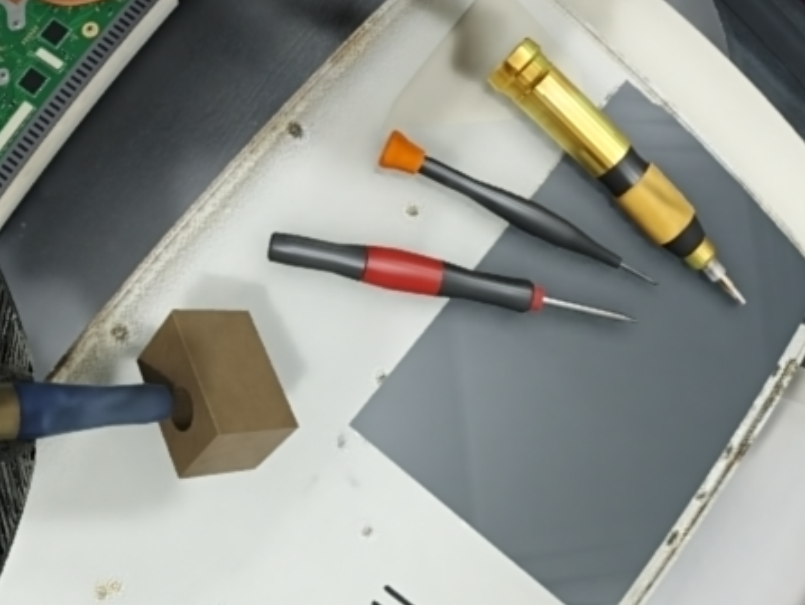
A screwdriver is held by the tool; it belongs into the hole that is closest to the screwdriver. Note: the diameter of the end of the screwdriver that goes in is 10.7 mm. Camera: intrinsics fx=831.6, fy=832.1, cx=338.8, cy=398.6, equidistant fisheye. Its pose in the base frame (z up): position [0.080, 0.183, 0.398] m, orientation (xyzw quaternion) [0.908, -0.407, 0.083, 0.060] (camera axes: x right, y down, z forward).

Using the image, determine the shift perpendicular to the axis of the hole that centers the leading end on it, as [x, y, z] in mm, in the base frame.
[-0.4, -2.2, 2.1]

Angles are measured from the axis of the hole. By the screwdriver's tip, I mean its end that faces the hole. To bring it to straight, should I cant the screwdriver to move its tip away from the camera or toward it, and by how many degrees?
Tip away from the camera, 2°

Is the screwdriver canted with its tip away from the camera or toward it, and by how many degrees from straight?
Tip toward the camera, 2°

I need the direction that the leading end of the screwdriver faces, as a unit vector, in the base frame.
[0.60, -0.63, -0.50]
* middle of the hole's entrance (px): (181, 409)
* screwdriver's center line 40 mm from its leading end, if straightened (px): (29, 411)
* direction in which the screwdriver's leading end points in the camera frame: [0.75, -0.05, 0.66]
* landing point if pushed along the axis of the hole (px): (175, 402)

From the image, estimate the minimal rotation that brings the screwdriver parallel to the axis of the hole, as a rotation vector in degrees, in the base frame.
[2, 1, 0]
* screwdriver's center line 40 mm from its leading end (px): (27, 410)
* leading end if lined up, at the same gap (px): (174, 409)

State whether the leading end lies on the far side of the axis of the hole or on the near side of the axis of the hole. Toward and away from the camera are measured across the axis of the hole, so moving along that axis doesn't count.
far side

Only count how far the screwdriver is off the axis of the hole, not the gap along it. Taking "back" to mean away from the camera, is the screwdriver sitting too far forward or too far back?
too far back
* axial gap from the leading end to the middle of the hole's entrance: 2 mm
